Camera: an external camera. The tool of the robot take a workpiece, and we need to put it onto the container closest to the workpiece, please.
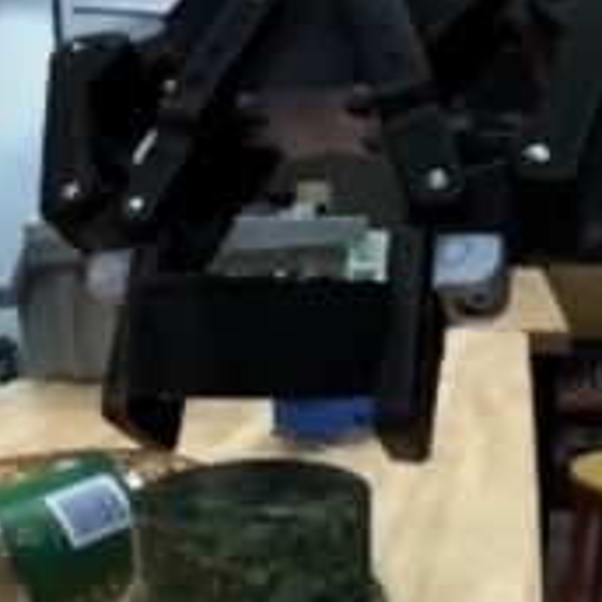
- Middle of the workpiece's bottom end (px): [262, 390]
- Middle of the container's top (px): [249, 492]
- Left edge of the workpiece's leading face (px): [125, 391]
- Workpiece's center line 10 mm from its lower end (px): [262, 335]
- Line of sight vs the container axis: 71.6°
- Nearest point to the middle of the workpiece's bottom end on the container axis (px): [244, 408]
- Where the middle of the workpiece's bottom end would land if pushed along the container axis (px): [266, 467]

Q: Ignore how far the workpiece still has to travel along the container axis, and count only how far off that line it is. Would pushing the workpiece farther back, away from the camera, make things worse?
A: Yes

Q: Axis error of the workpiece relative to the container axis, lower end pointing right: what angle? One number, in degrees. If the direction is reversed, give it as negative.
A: -3.4

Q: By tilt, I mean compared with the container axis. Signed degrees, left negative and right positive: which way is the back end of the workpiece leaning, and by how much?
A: +3.4°

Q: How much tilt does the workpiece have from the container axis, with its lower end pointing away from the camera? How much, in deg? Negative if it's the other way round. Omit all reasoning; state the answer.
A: -8.1

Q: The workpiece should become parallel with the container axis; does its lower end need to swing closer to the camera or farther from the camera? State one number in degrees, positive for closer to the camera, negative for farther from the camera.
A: -8.1

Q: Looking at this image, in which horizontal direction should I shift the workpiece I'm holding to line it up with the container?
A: To the left.

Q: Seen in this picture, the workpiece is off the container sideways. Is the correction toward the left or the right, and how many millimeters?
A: Toward the left, 3 mm
